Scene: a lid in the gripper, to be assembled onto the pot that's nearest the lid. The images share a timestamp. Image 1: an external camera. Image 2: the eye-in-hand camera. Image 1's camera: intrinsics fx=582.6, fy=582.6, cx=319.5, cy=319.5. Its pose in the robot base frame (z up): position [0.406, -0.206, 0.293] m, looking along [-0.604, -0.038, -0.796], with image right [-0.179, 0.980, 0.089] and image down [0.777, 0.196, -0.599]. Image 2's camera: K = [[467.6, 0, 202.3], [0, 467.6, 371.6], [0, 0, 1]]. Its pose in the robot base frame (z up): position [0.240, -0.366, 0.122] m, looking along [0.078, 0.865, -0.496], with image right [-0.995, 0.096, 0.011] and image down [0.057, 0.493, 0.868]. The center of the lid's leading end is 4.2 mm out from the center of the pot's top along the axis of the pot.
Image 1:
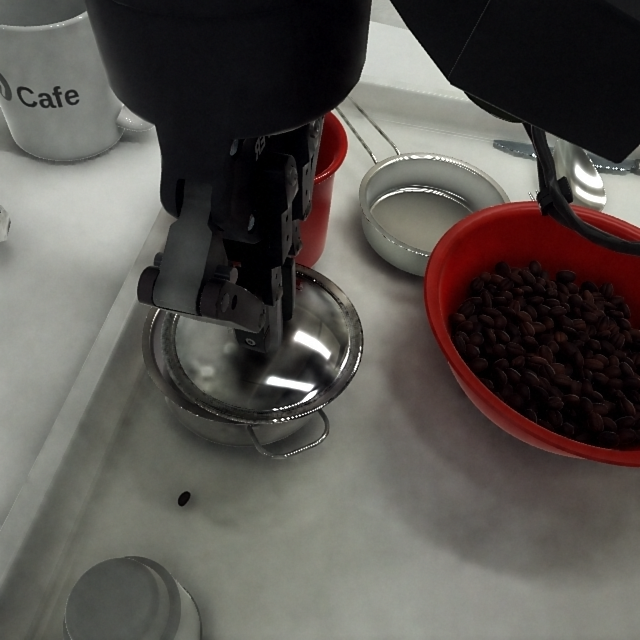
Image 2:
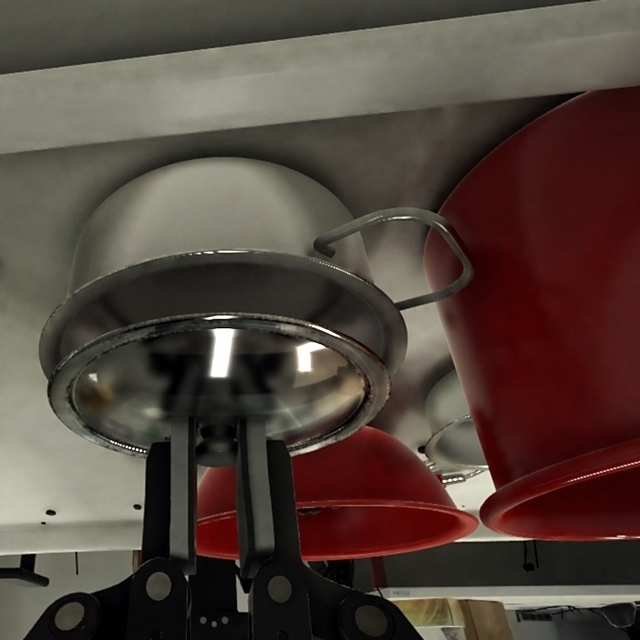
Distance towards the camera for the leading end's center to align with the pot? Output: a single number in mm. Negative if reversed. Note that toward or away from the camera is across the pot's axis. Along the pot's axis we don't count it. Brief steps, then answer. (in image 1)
Image 1: leading end at (263, 334), pot at (245, 333)
Image 2: leading end at (217, 404), pot at (221, 376)
Let g be the gap along the axis, d the offset away from image 1's camera, and s the offset to the right in image 1
s ≈ 8.6 mm
In image 1 it looks -1.2 mm out along the axis: 0.58 g + 0.81 d - 0.02 s = -1.2
In image 2 it looks 8.3 mm out along the axis: 0.87 g - 0.14 d + 0.47 s = 8.3
Solving: g = 4.2 mm, d = -4.3 mm
=> -4.3

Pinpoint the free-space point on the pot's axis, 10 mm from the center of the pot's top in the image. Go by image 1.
(245, 320)

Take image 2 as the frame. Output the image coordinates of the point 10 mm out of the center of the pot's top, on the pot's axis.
(222, 408)

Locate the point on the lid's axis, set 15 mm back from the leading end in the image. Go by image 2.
(218, 453)

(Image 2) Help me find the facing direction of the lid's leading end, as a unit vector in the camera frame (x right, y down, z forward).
[-0.01, -0.87, 0.49]

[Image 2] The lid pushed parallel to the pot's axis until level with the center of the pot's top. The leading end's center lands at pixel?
(216, 392)

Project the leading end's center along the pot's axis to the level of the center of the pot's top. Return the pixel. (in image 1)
(263, 340)
